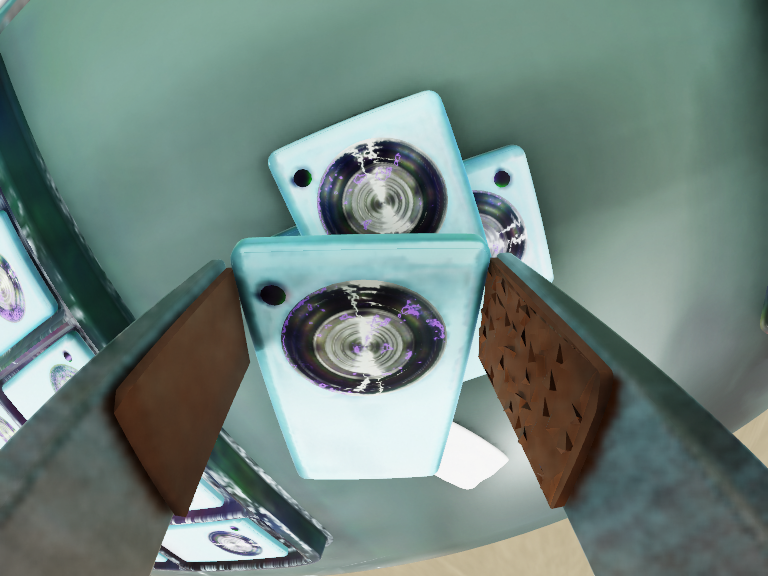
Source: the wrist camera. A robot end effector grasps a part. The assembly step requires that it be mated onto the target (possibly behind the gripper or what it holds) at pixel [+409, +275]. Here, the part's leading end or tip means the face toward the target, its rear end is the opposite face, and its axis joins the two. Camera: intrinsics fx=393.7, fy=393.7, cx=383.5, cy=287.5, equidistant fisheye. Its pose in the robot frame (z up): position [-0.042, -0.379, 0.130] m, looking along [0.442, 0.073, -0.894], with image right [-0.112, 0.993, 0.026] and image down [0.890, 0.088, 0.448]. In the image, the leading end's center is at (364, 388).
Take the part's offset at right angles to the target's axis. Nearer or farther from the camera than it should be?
farther

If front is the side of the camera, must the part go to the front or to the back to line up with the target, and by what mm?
To the front, 23.5 mm.

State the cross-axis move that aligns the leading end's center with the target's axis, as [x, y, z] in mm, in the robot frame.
[-25.9, 12.0, 0.0]

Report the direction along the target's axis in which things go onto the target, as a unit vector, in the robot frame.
[0.00, 0.00, -1.00]

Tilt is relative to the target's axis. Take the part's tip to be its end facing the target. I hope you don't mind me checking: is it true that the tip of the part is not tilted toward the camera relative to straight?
No

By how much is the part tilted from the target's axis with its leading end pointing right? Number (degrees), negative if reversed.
-1

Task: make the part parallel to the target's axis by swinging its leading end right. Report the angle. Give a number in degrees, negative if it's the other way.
1

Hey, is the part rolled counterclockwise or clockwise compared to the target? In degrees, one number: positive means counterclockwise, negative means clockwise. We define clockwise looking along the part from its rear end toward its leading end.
-21

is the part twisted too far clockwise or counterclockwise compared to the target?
clockwise

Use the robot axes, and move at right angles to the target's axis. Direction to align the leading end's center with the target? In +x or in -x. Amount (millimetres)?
-x, 25.9 mm

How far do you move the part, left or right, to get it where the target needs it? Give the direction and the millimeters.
16.3 mm right

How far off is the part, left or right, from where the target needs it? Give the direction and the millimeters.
16.3 mm left
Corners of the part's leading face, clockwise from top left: (232, 236), (487, 231), (436, 462), (299, 466)
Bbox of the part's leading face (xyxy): [232, 231, 487, 466]
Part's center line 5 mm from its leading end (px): (364, 401)
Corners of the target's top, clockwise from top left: (265, 159), (436, 91), (516, 365), (388, 407)
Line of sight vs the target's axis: 25°
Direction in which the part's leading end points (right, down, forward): [-0.05, -0.62, 0.79]
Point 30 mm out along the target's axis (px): (419, 324)
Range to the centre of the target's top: 12.8 cm
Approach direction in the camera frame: [-0.03, -0.45, 0.89]
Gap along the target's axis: 26.5 mm
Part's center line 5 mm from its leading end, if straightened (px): (364, 399)
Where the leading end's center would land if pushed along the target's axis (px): (365, 338)
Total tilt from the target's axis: 11°
